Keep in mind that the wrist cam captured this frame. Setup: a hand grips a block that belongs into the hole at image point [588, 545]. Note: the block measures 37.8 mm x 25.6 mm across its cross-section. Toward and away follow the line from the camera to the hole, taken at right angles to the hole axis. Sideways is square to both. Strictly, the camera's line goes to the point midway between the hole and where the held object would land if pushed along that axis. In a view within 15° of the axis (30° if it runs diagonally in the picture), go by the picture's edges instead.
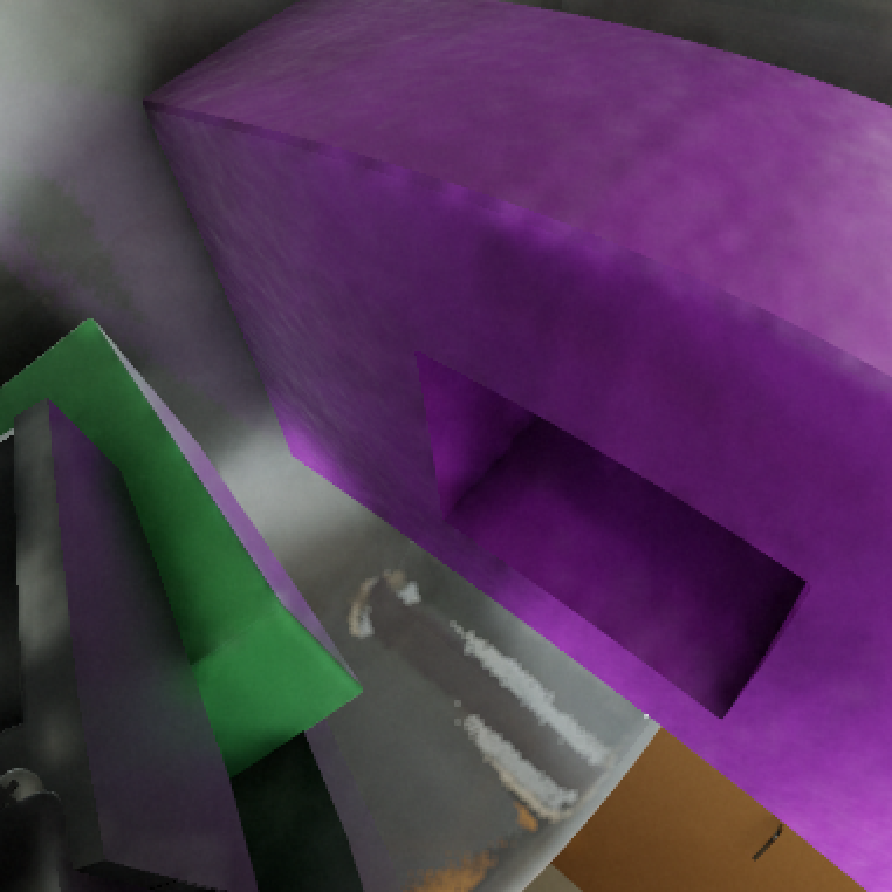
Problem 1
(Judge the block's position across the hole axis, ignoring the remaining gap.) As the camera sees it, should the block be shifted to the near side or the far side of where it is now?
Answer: the near side
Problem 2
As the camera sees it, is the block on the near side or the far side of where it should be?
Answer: the far side
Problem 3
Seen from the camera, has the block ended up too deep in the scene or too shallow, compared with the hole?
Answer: Too deep
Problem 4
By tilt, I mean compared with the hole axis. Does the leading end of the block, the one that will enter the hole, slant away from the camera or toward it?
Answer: toward
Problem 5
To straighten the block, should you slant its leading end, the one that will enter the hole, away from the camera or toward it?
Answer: away
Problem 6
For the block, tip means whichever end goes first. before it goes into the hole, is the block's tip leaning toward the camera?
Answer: yes
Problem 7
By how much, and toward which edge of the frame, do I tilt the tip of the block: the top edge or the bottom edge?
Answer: 8° toward the top edge
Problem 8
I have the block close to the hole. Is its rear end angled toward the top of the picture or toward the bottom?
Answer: Top
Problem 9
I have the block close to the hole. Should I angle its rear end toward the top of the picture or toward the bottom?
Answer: Bottom
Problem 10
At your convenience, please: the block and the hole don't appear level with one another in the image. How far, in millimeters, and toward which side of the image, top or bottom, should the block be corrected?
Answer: Toward the bottom, 28.3 mm
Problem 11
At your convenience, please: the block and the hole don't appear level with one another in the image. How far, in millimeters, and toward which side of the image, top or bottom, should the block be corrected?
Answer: Toward the bottom, 28.3 mm
